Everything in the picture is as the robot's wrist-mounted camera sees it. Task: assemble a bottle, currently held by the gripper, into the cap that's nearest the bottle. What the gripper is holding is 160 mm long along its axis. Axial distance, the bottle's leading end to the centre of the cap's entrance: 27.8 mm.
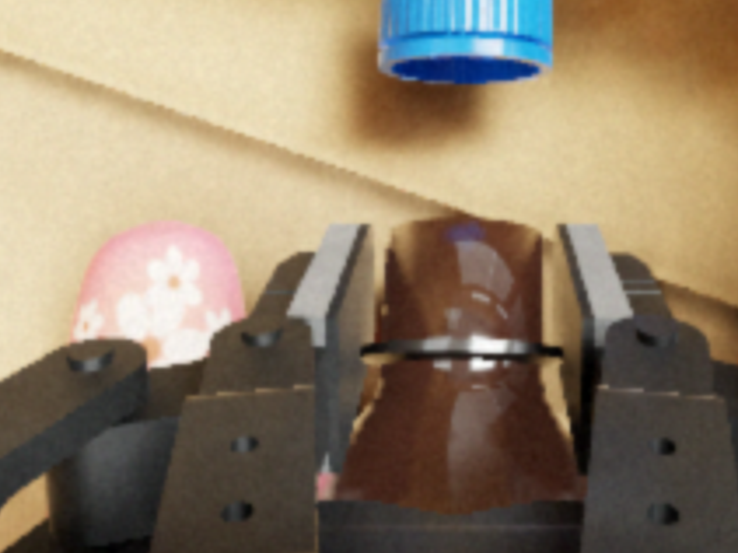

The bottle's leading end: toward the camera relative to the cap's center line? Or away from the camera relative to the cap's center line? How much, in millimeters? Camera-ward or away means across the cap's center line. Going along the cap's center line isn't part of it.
Unclear from this view: somewhere between 15.0 mm toward and 0.0 mm. I'd look again from closer, or from another side.

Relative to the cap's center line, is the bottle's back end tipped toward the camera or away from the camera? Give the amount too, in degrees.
toward, 12.3 deg

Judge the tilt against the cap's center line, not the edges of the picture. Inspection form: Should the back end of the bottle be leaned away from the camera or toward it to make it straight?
The back end should be leaned 12.3° away from the camera.

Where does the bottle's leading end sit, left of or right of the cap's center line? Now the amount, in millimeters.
right, 0.1 mm

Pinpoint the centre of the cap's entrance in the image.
[465, 70]

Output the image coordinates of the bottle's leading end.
[464, 235]

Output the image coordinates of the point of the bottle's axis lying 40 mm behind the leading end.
[460, 508]

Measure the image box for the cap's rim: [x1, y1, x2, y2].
[390, 56, 541, 82]

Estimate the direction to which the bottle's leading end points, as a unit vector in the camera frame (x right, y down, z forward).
[0.01, -0.92, 0.40]

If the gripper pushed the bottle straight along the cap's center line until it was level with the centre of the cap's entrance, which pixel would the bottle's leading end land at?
[466, 67]

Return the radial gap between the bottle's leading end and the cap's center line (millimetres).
3.2 mm
